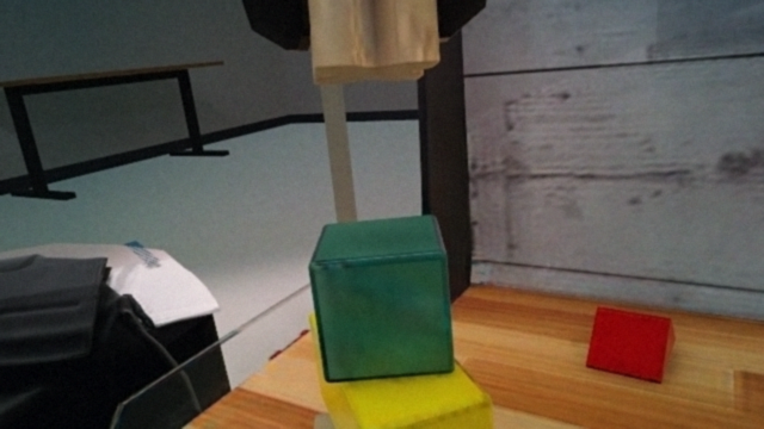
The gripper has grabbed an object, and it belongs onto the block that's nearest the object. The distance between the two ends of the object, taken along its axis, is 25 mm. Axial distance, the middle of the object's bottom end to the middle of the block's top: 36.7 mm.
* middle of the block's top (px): (377, 235)
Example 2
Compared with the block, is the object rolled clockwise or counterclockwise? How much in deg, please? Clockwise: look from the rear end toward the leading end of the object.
counterclockwise, 9°
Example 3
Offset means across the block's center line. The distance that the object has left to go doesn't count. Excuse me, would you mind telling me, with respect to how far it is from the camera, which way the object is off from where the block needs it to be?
Too near the camera
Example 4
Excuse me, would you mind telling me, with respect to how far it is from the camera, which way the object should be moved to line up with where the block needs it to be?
Farther from the camera
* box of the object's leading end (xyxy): [313, 61, 442, 85]
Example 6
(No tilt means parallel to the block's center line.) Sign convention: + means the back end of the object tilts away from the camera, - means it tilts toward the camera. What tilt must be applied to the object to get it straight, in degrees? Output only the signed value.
-10
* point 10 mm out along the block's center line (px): (373, 194)
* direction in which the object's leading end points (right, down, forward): [0.07, 0.99, 0.11]
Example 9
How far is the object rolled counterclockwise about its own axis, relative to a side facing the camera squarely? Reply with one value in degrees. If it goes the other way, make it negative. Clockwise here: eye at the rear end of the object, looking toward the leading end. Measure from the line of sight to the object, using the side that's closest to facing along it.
+7
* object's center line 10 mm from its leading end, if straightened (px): (367, 25)
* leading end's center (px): (372, 74)
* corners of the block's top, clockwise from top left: (322, 222), (436, 212), (447, 251), (306, 264)
